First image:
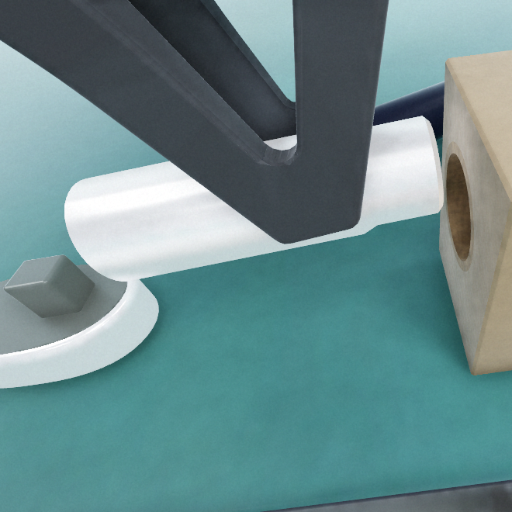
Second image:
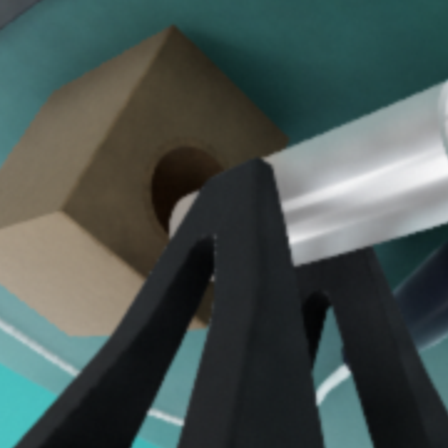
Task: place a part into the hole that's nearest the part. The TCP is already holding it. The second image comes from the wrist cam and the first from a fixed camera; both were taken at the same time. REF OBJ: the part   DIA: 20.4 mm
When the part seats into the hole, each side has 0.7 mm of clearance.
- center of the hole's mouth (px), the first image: (457, 208)
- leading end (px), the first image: (434, 165)
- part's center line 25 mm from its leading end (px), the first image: (307, 191)
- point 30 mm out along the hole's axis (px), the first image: (311, 228)
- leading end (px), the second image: (202, 237)
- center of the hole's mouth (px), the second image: (193, 197)
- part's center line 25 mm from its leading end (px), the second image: (292, 208)
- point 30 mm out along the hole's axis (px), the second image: (296, 167)
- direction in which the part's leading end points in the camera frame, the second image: [-0.66, 0.38, 0.64]
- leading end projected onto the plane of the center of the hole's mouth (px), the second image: (189, 240)
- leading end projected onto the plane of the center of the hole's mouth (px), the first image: (455, 162)
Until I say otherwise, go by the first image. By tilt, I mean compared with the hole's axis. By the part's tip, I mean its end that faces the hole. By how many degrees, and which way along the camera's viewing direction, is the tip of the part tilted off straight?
2° toward the camera
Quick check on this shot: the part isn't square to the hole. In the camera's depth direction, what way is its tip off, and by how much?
Toward the camera, 2°
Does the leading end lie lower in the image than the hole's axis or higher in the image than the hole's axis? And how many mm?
8.9 mm higher
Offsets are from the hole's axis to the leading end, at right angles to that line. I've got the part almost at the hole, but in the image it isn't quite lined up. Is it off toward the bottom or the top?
top
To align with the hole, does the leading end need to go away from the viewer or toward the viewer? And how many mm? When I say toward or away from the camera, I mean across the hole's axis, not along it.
2.6 mm away
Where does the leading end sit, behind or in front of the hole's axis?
in front
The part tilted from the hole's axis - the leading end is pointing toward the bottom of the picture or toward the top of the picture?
up
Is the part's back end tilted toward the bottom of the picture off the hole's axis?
yes
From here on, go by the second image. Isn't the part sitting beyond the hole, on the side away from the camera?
No
